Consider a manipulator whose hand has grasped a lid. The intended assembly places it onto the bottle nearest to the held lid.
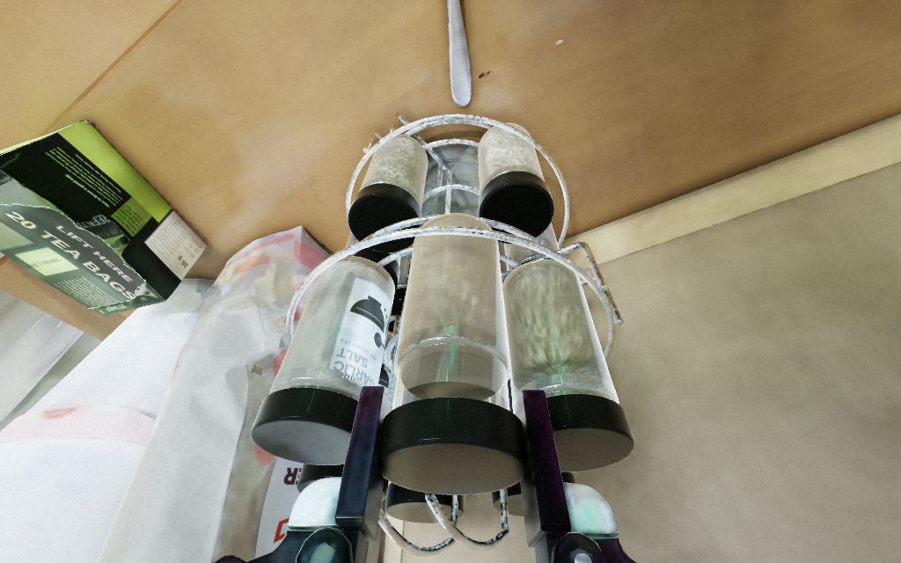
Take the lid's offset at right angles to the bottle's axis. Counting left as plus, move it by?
0.6 mm

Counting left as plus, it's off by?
-0.6 mm

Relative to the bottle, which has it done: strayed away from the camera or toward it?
toward
